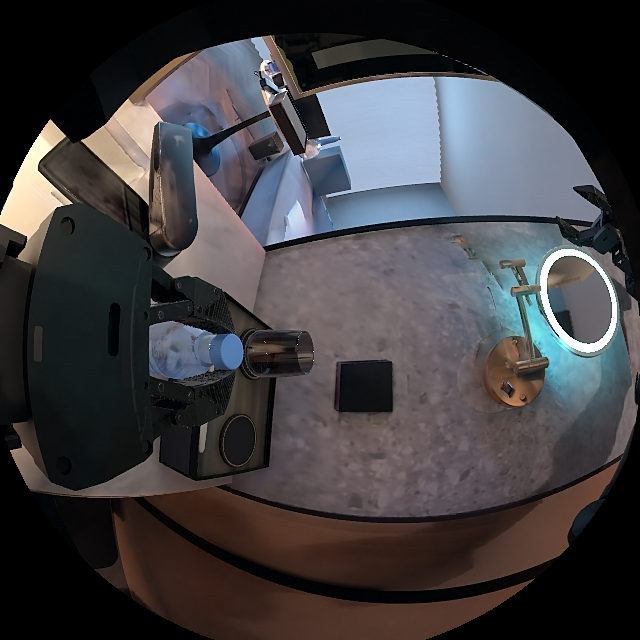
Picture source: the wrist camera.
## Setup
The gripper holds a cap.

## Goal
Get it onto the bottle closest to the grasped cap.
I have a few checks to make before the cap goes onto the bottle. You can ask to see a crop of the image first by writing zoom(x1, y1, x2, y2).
zoom(150, 300, 250, 400)
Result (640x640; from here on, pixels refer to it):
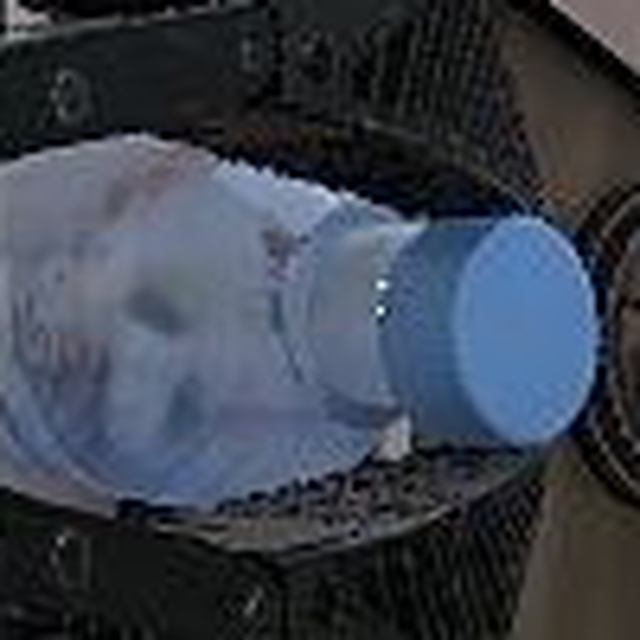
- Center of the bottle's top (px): (420, 314)
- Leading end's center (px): (455, 332)
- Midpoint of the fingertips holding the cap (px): (507, 332)
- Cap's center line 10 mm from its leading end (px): (510, 331)
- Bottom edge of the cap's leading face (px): (460, 445)
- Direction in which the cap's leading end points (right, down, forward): [-0.95, 0.08, 0.31]
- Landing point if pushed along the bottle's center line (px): (421, 332)
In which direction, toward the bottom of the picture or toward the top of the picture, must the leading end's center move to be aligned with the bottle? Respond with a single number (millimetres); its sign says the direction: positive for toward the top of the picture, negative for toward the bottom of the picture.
2
